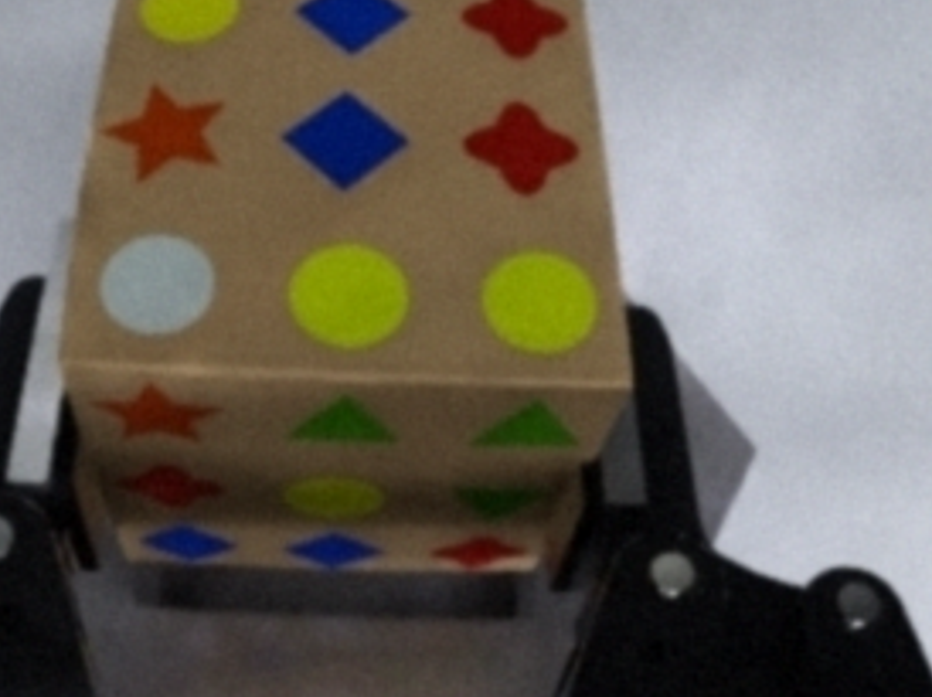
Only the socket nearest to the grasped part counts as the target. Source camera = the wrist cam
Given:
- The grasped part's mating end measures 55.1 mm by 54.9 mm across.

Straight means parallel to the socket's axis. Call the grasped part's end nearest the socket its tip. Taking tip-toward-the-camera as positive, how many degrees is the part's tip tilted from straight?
-8 degrees

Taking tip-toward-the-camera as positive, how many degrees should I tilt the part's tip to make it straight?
8 degrees
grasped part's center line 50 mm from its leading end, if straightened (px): (340, 122)

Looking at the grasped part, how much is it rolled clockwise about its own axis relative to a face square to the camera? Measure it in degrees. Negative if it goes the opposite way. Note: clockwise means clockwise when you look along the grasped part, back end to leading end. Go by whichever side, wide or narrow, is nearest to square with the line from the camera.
0
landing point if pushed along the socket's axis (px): (339, 438)
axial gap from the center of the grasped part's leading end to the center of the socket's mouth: 13.3 mm
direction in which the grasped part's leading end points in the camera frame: [-0.05, 0.53, 0.85]

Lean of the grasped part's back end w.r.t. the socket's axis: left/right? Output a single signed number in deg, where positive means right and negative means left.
0

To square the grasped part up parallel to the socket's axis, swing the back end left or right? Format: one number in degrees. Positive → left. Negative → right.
0
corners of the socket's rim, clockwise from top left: (174, 288), (520, 298), (541, 619), (130, 607)
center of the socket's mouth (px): (341, 441)
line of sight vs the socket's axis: 32°
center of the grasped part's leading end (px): (339, 387)
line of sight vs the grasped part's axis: 27°
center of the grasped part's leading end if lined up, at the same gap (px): (341, 391)
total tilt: 8°
